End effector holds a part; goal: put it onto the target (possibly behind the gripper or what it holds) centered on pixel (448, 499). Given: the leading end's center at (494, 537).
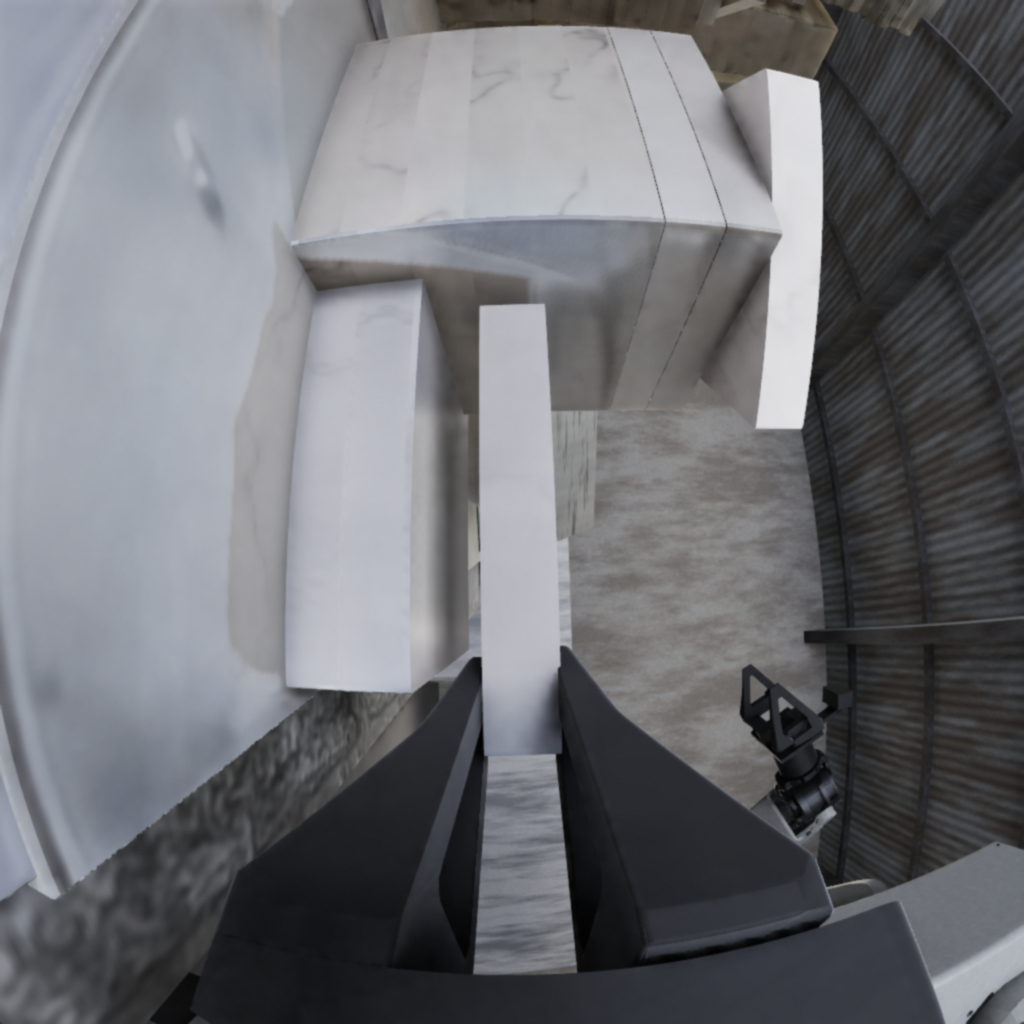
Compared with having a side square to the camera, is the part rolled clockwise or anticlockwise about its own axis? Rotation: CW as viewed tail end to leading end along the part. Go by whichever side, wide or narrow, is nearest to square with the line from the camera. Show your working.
Across its leading end, its midline runs from (492, 379) to (497, 708)
Square to the camera, that would run from (490, 371) to (498, 702)
So it's rolled about 8° clockwise
Answer: Clockwise
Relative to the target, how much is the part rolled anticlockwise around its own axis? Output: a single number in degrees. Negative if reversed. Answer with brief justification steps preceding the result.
Across its leading end, its midline runs from (492, 379) to (497, 708)
Matched to the target, that would run from (491, 378) to (497, 708)
So it's rolled about 1° clockwise
Answer: -1
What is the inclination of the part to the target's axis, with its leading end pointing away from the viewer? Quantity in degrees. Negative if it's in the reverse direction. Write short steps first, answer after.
If it were straight, the part would be seen about 86° from end-on
It's seen about 87° from end-on
Its tail end leans 87 - 86 = 1° away from the viewer, so its leading end points toward the viewer
Answer: -1
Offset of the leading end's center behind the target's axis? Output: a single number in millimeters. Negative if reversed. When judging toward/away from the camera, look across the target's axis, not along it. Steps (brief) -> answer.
Leading end at (494, 537), target at (448, 499)
Gap along the axis ≈ 13.9 mm
Pushed straight on, it lands at (446, 538)
Its miss has a component of 3.3 px toward the viewer
Scale that way ≈ 0.53 px/mm
Offset = 3.3 / 0.53 = 6.2 mm
Answer: -6.2
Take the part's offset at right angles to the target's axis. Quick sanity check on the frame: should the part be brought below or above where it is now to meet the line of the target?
Above
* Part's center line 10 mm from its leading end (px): (528, 536)
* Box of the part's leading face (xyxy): [478, 287, 504, 757]
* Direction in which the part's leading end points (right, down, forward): [-1.00, 0.03, 0.02]
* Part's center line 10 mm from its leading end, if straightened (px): (528, 536)
